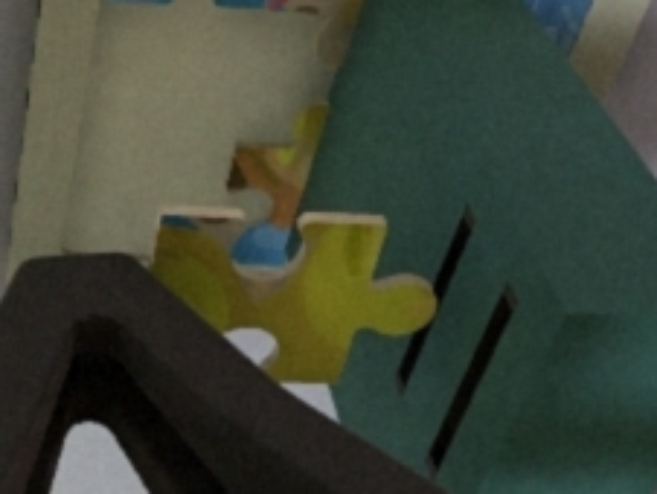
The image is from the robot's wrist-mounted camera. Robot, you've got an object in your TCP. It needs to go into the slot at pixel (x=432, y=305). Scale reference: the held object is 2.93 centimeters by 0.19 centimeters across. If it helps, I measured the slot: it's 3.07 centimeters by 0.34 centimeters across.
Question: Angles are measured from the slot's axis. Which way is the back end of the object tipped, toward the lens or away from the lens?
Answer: Away from the lens
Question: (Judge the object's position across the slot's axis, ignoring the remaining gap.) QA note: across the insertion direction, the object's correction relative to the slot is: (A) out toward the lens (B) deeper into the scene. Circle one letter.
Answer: B
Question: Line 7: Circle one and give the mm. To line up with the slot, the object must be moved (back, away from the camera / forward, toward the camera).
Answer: Back, away from the camera, 8.4 mm
